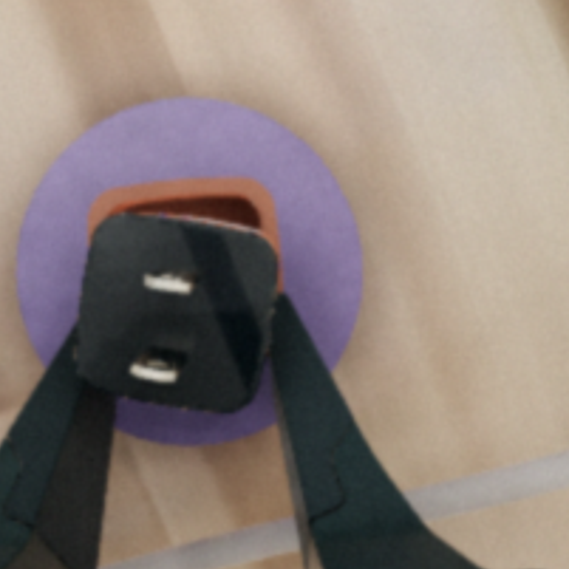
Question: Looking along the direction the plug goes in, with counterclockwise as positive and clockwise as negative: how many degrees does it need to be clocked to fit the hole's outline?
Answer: 14°
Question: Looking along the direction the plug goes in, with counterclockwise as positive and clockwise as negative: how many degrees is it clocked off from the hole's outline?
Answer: -14°
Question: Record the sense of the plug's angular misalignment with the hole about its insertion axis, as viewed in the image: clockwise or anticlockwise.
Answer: clockwise
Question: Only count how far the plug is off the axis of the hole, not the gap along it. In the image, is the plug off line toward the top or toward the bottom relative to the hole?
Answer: Toward the bottom
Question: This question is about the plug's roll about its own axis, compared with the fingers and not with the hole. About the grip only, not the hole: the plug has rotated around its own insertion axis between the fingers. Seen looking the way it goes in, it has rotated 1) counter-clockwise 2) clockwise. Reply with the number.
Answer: 2
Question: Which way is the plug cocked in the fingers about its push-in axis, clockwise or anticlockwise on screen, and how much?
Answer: clockwise, 14°
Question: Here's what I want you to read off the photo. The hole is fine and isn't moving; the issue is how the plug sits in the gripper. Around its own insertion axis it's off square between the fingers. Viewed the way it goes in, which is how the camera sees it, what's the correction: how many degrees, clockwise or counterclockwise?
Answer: 14 degrees counterclockwise
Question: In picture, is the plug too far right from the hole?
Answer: Yes
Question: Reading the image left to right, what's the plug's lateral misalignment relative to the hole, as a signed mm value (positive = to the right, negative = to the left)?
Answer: +2.9 mm
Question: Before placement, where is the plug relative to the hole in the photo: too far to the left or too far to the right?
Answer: It's too far to the right.
